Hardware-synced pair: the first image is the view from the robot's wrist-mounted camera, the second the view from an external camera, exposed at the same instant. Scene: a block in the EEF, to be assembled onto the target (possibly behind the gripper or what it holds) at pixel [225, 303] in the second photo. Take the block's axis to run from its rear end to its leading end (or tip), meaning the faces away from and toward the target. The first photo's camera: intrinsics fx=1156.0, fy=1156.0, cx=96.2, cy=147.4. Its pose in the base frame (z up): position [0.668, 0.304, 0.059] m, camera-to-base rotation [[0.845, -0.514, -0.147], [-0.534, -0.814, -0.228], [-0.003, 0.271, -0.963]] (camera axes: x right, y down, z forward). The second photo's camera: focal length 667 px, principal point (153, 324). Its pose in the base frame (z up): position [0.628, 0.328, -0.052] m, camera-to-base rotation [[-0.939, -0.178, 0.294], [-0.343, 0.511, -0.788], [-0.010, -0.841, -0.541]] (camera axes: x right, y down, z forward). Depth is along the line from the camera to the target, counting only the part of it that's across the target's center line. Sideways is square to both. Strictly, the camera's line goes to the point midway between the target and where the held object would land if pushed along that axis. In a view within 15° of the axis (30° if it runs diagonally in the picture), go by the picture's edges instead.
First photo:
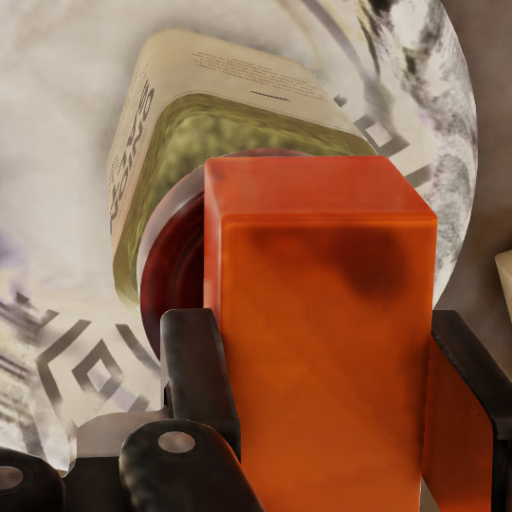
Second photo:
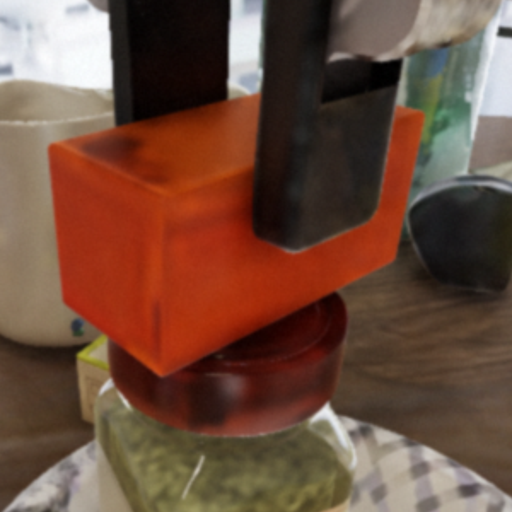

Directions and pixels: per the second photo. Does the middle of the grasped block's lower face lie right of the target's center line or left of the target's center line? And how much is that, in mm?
Right, 1.8 mm
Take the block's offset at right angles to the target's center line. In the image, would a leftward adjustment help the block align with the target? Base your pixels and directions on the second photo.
Yes
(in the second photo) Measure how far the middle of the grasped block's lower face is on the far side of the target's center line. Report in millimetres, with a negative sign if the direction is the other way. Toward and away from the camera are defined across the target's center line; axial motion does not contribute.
+5.6
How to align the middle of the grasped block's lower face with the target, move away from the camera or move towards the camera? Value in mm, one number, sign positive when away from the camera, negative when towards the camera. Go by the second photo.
-5.6
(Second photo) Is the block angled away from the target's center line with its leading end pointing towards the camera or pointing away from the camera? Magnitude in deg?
Away, 0.5°
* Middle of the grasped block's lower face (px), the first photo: (290, 331)
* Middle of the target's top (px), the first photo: (274, 298)
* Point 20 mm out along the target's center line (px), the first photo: (294, 352)
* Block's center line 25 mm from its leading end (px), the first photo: (317, 405)
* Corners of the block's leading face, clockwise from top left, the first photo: (204, 156), (388, 153), (370, 493), (201, 494)
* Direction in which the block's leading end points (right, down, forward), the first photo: [0.01, -0.27, 0.96]
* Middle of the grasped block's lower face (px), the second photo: (236, 282)
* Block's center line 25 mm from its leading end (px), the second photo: (245, 151)
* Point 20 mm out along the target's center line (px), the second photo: (231, 198)
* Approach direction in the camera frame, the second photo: [0.01, 0.84, 0.54]
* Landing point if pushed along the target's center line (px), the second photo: (236, 288)
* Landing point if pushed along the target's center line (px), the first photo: (289, 328)
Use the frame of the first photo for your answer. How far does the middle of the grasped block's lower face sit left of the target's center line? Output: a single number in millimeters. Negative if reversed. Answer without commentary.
-0.6
